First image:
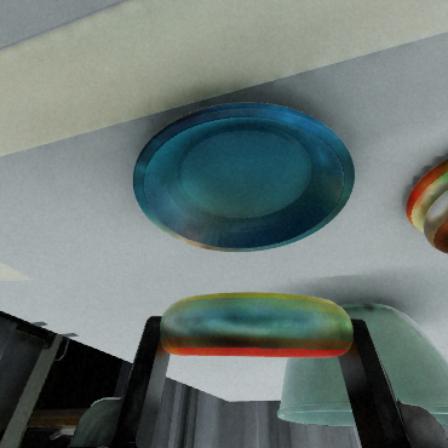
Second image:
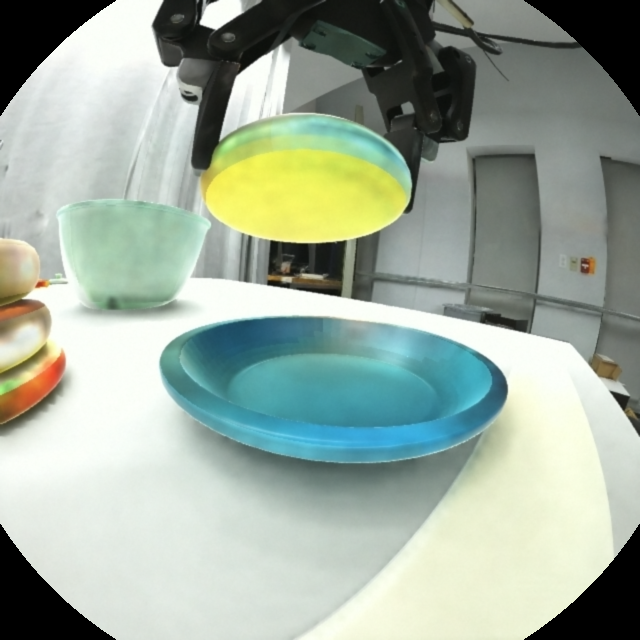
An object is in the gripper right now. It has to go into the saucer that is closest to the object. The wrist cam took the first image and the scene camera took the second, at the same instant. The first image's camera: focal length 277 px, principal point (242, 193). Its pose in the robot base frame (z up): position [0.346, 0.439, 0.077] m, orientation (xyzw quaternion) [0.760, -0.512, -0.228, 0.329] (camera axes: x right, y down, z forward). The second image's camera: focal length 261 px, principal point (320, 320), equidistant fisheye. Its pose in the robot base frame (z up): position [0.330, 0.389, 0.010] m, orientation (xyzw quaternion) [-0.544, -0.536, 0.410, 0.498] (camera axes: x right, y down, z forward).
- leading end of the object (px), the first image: (255, 302)
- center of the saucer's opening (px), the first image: (242, 197)
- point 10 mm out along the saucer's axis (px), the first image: (242, 214)
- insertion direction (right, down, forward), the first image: [0.01, -0.73, 0.68]
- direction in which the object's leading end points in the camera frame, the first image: [0.02, -0.87, 0.48]
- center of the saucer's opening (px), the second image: (343, 345)
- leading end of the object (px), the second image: (307, 215)
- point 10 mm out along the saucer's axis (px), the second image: (347, 311)
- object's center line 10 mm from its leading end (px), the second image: (307, 191)
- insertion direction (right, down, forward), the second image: [-0.09, 0.98, 0.17]
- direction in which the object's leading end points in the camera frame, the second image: [0.02, 1.00, -0.05]
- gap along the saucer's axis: 40.0 mm
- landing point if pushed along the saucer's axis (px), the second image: (297, 328)
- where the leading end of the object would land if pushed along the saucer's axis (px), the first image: (253, 226)
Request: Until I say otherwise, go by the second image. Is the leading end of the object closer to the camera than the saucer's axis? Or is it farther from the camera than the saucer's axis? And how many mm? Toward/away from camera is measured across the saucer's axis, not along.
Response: 17.0 mm farther
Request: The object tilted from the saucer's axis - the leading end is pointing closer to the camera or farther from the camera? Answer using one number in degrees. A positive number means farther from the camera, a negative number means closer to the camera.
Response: -12.5
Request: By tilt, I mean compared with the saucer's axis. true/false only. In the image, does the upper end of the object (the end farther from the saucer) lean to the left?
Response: true
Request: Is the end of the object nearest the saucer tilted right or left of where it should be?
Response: right
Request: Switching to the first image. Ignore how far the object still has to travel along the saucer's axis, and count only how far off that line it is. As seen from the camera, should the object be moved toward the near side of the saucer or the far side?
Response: near
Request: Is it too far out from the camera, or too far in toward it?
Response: Too far out from the camera, 22.3 mm.
